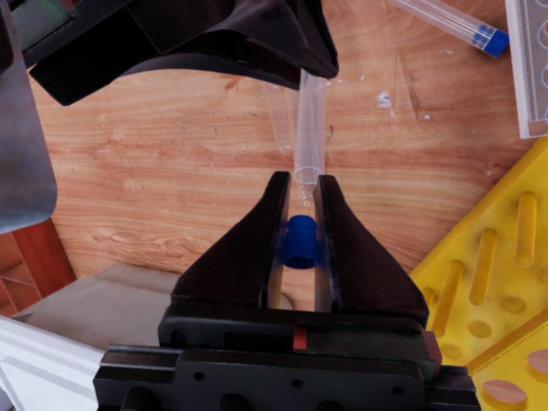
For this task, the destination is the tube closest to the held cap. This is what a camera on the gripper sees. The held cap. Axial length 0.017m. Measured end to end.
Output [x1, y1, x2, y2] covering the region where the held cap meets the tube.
[200, 160, 350, 310]
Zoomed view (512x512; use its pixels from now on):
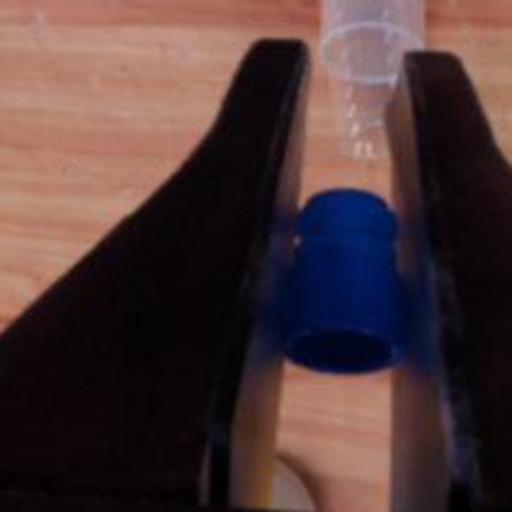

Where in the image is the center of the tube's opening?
(371, 54)

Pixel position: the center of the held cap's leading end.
(346, 208)

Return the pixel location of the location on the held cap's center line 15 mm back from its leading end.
(342, 336)

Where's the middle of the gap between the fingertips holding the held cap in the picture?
(350, 157)

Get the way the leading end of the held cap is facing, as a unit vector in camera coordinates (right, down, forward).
[0.07, -0.87, 0.49]

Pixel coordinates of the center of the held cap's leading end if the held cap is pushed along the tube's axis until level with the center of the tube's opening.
(354, 52)

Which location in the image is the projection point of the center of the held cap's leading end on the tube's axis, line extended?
(364, 210)
